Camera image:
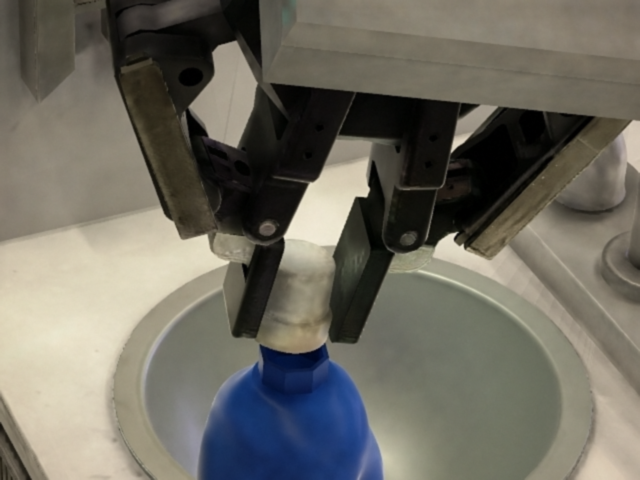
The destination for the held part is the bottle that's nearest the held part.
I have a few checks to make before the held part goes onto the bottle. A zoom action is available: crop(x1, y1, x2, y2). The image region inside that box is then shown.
crop(190, 240, 390, 440)
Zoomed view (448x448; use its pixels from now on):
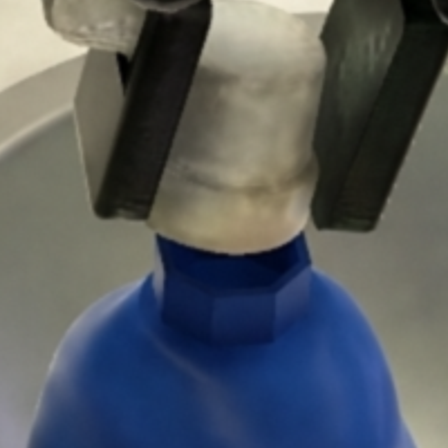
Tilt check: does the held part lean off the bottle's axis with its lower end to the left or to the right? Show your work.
Lower end at (209, 195)
20 mm back along its center line: (245, 64)
If it were straight, that would be at (214, 65)
The difference has a component of 31.2 px to the right
At about 8.25 px/mm, that's 31.2 / 8.25 = 3.8 mm
Its top leans asin(3.8 / 20) = 11° that way, so its lower end points to the left
=> Left
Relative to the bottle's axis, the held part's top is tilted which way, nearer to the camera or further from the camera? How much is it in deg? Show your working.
If it were straight, the held part would be seen about 52° from end-on
It's seen about 56° from end-on
Its top leans 56 - 52 = 4° further from the camera, so its lower end points nearer to the camera
=> 4 deg further
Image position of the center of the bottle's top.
(232, 247)
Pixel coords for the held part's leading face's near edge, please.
(207, 254)
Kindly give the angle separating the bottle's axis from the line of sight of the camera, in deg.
51
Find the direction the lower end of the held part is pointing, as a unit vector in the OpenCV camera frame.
[-0.23, 0.81, 0.53]
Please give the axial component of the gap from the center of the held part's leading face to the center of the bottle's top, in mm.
8.1
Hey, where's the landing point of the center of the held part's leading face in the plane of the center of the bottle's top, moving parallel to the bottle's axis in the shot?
(207, 246)
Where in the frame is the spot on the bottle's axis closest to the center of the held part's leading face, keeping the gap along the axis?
(235, 196)
